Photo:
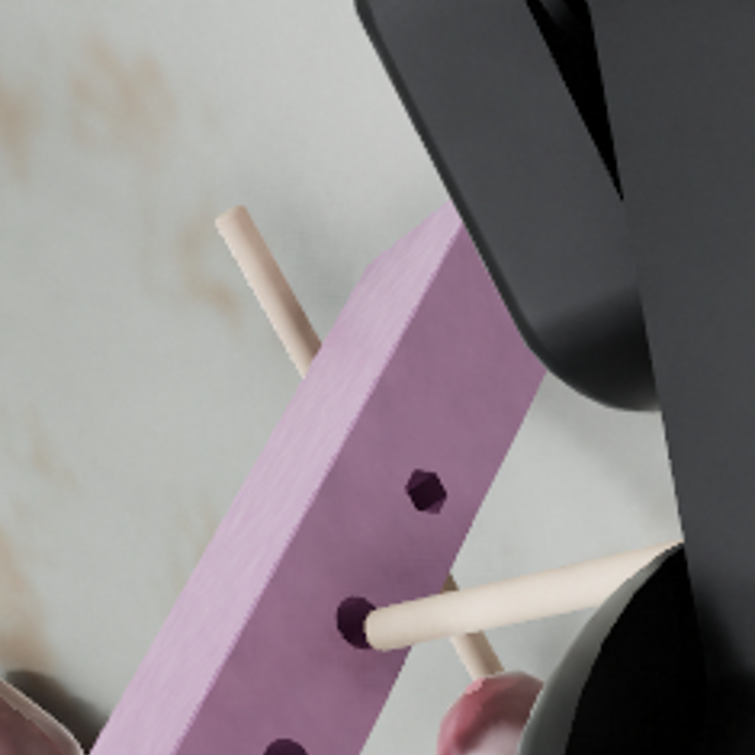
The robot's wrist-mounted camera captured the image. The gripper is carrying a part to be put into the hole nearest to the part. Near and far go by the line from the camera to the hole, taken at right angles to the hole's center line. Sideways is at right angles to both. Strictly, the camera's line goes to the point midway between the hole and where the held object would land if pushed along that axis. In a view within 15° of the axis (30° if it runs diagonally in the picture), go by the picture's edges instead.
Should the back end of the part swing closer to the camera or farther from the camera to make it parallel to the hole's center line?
Closer
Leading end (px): (377, 630)
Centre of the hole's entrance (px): (359, 622)
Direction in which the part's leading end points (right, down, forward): [-0.65, 0.23, 0.73]
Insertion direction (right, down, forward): [-0.54, 0.38, 0.75]
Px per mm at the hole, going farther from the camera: 8.1
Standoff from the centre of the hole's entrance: 2.7 mm
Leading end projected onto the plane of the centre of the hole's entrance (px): (364, 638)
